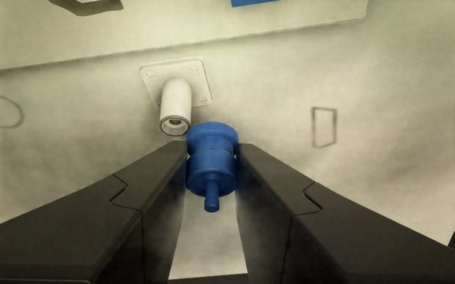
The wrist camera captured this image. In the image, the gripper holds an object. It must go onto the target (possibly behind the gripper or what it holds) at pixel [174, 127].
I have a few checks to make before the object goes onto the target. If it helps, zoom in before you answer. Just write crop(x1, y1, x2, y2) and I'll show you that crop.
crop(130, 80, 310, 260)
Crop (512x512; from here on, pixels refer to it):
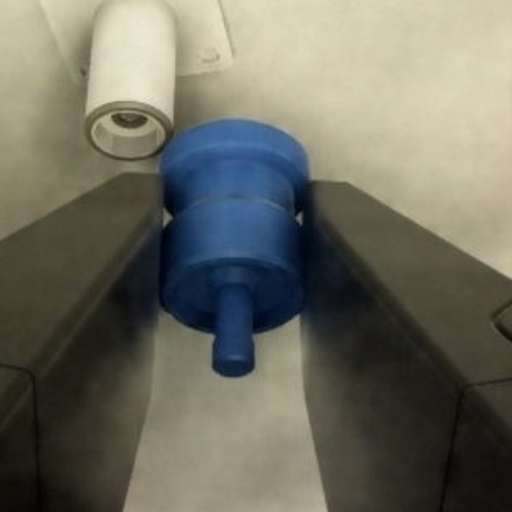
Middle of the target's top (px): [128, 135]
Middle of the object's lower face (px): [234, 165]
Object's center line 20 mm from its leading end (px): [233, 346]
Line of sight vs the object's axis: 51 degrees
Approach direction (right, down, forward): [-0.02, -0.78, 0.62]
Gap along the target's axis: 0.14 cm
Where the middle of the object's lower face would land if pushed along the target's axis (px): [234, 154]
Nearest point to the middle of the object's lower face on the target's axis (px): [127, 146]

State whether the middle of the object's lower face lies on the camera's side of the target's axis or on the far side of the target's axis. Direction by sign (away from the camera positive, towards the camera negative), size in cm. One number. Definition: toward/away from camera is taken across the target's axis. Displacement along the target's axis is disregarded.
0.23

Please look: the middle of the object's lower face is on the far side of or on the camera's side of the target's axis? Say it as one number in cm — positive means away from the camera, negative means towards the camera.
0.23

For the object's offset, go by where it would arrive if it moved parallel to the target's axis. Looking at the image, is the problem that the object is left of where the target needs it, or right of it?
It's right of it.

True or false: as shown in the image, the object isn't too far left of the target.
True
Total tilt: 0 degrees
